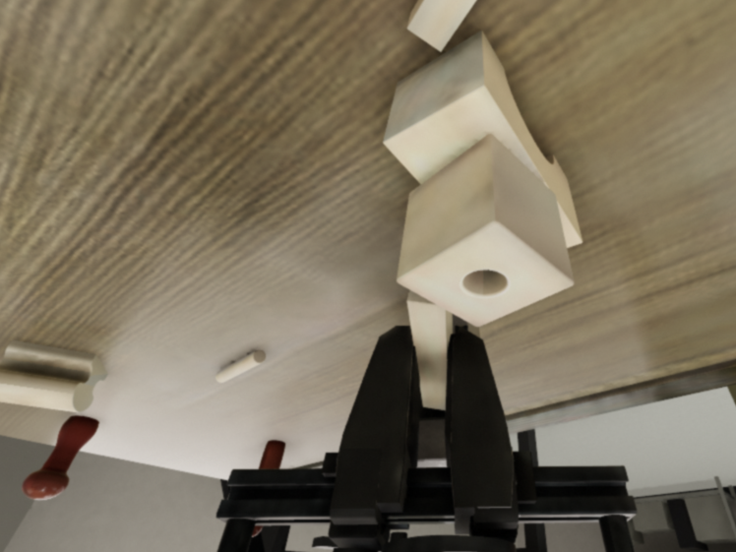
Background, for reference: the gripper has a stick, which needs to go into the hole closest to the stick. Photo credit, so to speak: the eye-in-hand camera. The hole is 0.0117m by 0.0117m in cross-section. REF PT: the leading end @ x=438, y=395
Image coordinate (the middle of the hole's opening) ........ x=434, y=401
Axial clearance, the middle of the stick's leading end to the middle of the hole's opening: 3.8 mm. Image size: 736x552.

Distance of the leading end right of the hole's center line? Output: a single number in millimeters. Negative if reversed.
2.7
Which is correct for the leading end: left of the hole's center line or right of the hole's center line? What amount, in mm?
Right, 2.7 mm
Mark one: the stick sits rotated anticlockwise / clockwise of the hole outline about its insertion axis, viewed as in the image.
clockwise
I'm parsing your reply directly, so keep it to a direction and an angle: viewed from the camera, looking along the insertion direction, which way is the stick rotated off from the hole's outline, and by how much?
clockwise 7°
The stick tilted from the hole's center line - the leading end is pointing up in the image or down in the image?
Down
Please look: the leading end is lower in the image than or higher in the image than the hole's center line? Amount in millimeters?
Higher, 0.5 mm
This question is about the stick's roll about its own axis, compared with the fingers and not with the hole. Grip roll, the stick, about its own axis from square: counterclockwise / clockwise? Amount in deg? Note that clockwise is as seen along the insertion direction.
Clockwise, 9°
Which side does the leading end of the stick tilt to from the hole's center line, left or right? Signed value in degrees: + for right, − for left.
-13
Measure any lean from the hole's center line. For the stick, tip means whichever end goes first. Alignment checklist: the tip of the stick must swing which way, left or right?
right
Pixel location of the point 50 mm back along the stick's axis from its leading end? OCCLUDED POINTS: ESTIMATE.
x=432, y=325
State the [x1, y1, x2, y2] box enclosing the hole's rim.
[418, 385, 449, 418]
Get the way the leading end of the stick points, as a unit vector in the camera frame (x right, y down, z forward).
[0.00, 0.71, 0.70]
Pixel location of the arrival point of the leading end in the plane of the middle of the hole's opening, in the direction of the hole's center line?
x=441, y=399
